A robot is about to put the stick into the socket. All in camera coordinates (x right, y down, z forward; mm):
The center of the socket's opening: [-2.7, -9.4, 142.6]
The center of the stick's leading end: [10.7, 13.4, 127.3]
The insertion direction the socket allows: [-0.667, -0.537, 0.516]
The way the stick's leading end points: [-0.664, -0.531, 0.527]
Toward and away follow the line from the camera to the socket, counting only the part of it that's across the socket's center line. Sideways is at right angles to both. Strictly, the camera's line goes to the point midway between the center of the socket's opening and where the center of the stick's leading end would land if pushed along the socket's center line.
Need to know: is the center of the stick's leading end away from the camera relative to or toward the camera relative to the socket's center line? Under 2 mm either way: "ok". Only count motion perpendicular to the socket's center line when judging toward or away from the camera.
ok
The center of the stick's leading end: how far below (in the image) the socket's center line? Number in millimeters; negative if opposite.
+9
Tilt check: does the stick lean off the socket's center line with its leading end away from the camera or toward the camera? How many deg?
away, 1°
